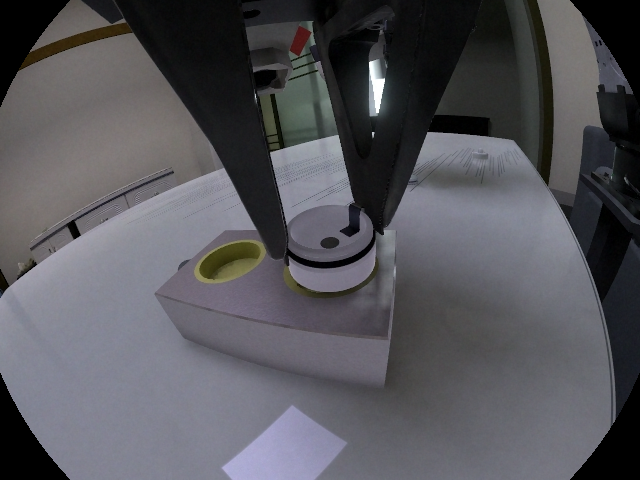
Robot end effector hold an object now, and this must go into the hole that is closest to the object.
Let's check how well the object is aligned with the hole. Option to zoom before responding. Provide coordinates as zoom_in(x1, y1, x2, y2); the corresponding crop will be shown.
zoom_in(230, 180, 420, 370)
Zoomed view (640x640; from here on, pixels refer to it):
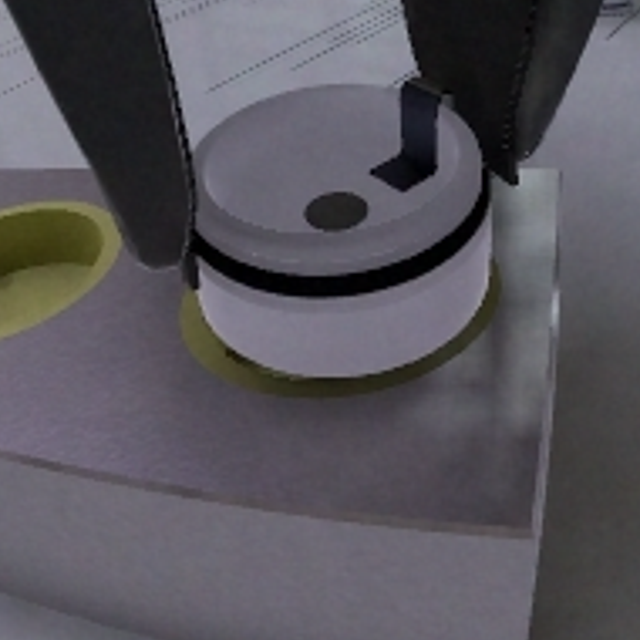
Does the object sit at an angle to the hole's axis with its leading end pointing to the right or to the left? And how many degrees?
2° left
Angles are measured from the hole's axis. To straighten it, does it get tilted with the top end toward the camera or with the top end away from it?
Top away
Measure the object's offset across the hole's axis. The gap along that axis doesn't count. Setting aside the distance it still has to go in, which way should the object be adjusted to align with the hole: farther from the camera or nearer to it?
Farther
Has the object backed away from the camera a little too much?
No
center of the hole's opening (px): [338, 287]
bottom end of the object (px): [342, 270]
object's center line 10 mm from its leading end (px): [333, 183]
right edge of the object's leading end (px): [484, 251]
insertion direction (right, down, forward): [0.15, 0.87, 0.47]
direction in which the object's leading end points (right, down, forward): [0.11, 0.80, 0.59]
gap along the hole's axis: 5 mm
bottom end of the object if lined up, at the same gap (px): [331, 245]
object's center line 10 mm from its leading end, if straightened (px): [328, 175]
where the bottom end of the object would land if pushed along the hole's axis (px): [349, 314]
